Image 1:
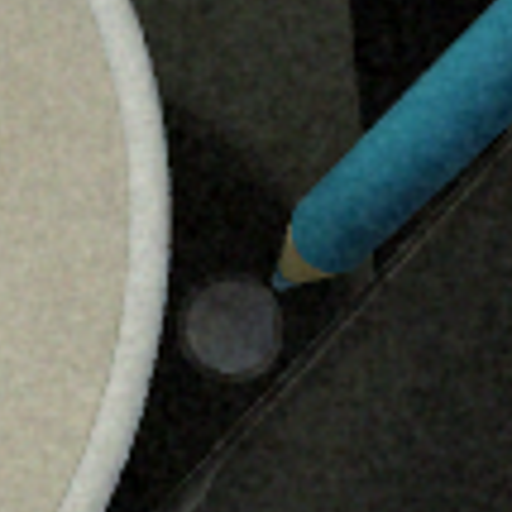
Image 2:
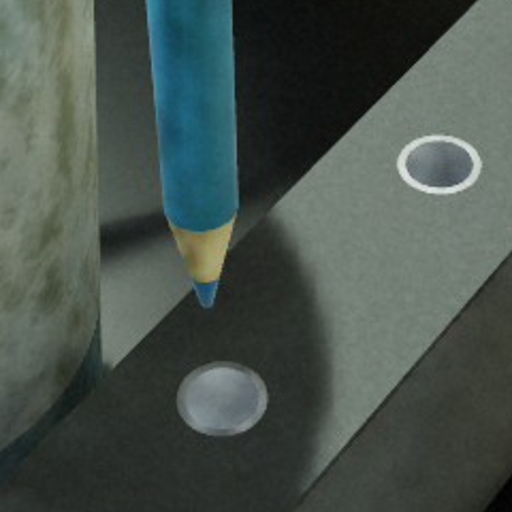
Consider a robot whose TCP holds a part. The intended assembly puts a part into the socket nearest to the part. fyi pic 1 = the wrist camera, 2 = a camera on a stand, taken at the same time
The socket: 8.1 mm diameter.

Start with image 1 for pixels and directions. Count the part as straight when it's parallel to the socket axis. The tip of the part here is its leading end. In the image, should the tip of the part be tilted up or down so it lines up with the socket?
up

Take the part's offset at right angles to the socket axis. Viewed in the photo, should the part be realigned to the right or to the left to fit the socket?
Right

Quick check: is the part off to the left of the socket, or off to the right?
It's off to the left.
